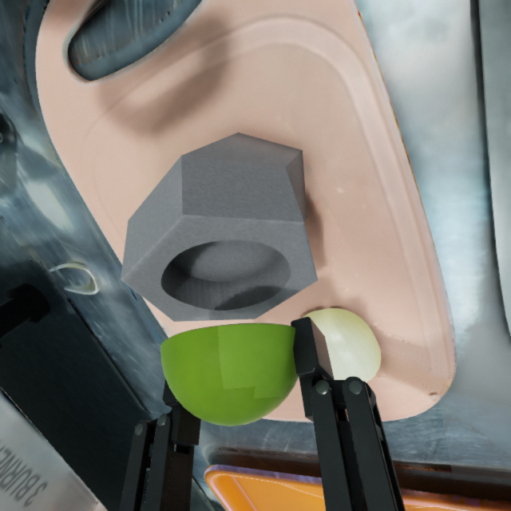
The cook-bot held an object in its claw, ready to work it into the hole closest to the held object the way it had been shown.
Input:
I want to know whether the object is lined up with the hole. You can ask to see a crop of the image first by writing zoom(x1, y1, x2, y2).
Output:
zoom(70, 140, 380, 450)
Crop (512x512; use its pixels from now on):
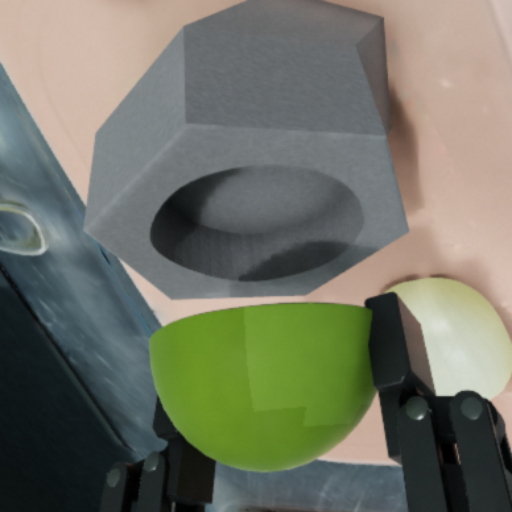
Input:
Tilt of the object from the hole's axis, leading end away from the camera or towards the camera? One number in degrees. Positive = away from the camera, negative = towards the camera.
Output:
-11
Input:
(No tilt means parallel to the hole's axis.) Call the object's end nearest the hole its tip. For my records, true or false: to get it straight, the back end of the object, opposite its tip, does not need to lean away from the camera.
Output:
True
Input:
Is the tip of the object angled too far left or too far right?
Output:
Too far right
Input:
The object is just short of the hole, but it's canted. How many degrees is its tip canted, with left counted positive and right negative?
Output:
-3°
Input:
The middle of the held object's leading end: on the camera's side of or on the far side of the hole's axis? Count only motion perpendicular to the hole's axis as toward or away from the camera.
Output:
far side
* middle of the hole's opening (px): [261, 232]
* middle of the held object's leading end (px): [272, 332]
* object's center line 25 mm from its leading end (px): [279, 448]
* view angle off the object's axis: 78°
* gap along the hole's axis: 27.0 mm
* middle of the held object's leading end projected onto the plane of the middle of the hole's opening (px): [260, 237]
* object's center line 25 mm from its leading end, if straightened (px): [285, 445]
